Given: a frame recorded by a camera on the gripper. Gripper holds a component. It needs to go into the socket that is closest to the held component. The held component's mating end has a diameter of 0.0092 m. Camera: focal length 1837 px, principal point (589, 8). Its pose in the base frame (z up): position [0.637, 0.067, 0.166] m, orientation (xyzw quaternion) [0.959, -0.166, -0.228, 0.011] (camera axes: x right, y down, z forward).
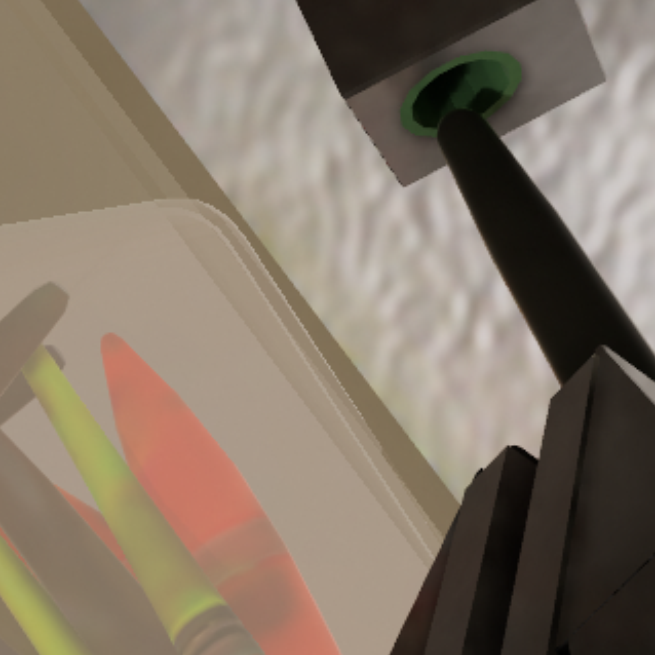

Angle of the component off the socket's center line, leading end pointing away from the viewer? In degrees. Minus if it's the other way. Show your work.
If it were straight, the component would be seen about 60° from end-on
It's seen about 59° from end-on
Its tail end leans 60 - 59 = 1° toward the viewer, so its leading end points away from the viewer
Final answer: 1
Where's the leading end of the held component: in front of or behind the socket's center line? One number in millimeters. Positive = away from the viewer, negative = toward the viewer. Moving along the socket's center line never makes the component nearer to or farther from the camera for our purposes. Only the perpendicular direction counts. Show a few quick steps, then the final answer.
Leading end at (453, 118), socket at (461, 94)
Gap along the axis ≈ 0.8 mm
Pushed straight in, it lands at (450, 112)
Its miss has a component of 11.3 px away from the viewer
Scale that way ≈ 5.1 px/mm
Offset = 11.3 / 5.1 = 2.2 mm
Final answer: 2.2
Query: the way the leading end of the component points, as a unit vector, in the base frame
[-0.42, 0.85, -0.32]
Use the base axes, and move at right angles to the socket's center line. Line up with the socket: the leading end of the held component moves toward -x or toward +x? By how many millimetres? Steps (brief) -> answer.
Move to the right ≈ 1.8 mm, along [0.85, 0.15, -0.51]
Move away from the viewer ≈ -2.2 mm, along [-0.39, -0.48, -0.79]
x: 1.8 × 0.85 + -2.2 × -0.39 = 2.4 mm
Final answer: +x, 2.4 mm
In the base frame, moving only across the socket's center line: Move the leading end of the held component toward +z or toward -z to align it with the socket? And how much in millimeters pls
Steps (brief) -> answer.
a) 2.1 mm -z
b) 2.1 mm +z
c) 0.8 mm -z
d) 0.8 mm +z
Move to the right ≈ 1.8 mm, along [0.85, 0.15, -0.51]
Move away from the viewer ≈ -2.2 mm, along [-0.39, -0.48, -0.79]
z: 1.8 × -0.51 + -2.2 × -0.79 = 0.8 mm
Final answer: d
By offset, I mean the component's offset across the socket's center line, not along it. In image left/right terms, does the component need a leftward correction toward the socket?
No
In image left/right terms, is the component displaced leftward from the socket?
Yes
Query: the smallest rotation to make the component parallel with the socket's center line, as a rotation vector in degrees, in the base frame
[-1, -2, -3]
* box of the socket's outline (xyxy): [412, 59, 509, 128]
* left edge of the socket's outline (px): (413, 119)
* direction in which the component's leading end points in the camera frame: [-0.49, -0.70, 0.52]
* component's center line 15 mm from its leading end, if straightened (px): (514, 238)
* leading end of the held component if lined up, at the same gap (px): (464, 100)
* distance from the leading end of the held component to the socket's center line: 2.9 mm
